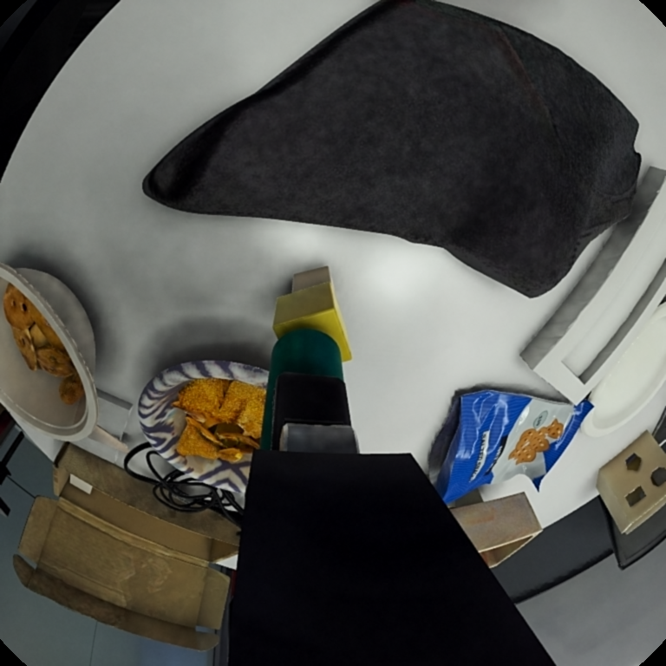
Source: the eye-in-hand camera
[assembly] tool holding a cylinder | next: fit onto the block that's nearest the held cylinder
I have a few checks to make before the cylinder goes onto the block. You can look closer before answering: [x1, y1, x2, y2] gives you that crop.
[230, 250, 420, 440]
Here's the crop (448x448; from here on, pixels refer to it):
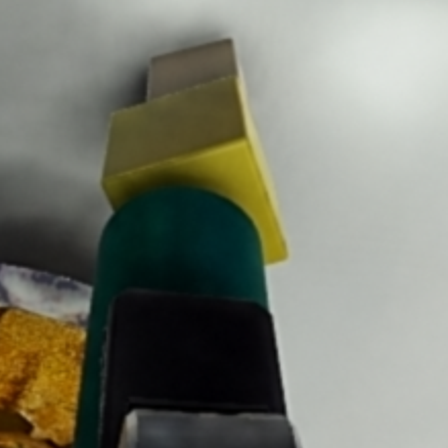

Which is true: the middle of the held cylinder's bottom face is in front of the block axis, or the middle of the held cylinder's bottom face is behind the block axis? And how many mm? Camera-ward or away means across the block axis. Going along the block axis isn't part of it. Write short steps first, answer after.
Leading end at [180, 251], block at [197, 223]
Gap along the axis ≈ 7.0 mm
Pushed straight on, it lands at [180, 230]
Its miss has a component of 6.2 px away from the viewer
Scale that way ≈ 4.26 px/mm
Offset = 6.2 / 4.26 = 1.5 mm
Final answer: behind, 1.5 mm

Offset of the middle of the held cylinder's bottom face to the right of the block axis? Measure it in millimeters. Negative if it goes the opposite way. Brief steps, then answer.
Leading end at [180, 251], block at [197, 223]
Gap along the axis ≈ 7.0 mm
Pushed straight on, it lands at [180, 230]
Its miss has a component of 17.0 px to the left
Scale that way ≈ 5.17 px/mm
Offset = 17.0 / 5.17 = 3.3 mm
Final answer: -3.3

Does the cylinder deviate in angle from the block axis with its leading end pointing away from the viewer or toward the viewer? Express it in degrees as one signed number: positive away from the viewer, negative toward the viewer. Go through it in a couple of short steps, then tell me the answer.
If it were straight, the cylinder would be seen about 36° from end-on
It's seen about 40° from end-on
Its tail end leans 40 - 36 = 4° away from the viewer, so its leading end points toward the viewer
Final answer: -4

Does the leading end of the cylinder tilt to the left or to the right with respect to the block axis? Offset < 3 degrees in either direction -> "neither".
neither
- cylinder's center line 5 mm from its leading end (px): [180, 269]
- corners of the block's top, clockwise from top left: [98, 181], [251, 138], [289, 262], [151, 298]
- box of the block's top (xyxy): [98, 138, 289, 298]
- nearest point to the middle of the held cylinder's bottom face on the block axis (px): [198, 245]
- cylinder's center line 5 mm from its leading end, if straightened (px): [180, 268]
